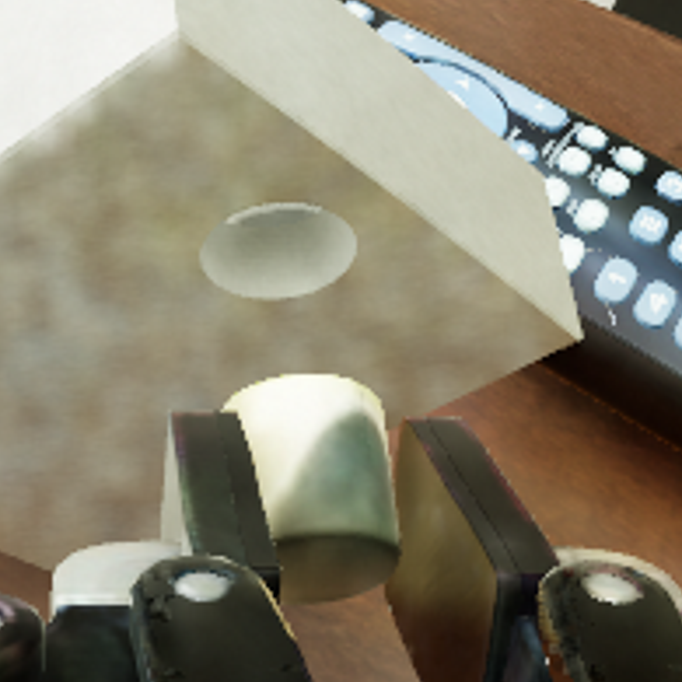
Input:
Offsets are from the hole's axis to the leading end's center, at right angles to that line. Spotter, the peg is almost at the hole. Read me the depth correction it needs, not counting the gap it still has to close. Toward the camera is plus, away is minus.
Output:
-7 mm
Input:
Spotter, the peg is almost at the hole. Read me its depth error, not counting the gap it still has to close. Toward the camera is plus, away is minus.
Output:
+7 mm
